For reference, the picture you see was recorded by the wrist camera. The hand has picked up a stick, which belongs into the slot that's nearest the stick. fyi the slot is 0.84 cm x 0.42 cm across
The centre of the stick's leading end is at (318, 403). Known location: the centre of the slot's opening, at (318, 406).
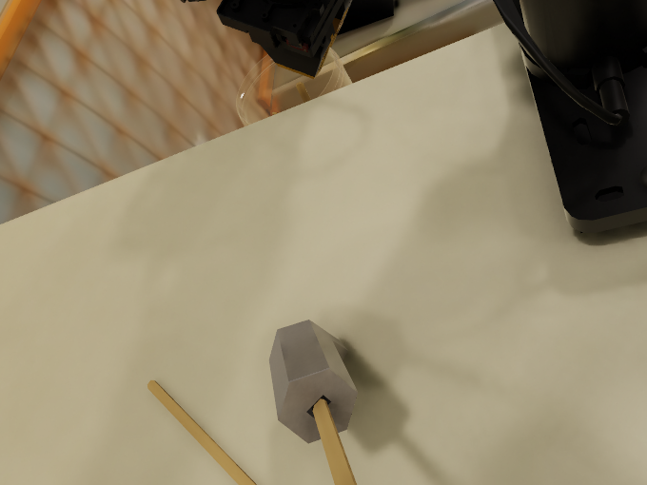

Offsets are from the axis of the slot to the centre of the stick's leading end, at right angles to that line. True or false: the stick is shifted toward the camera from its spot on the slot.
True
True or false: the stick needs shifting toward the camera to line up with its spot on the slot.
False
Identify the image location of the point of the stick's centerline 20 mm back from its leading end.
(328, 433)
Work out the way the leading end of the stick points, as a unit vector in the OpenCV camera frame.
[-0.26, -0.20, 0.94]
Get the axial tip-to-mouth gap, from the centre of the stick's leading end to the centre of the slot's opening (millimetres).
1.4
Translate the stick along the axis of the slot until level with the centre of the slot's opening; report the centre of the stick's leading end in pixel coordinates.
(317, 401)
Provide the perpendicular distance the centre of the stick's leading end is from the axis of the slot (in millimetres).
2.2
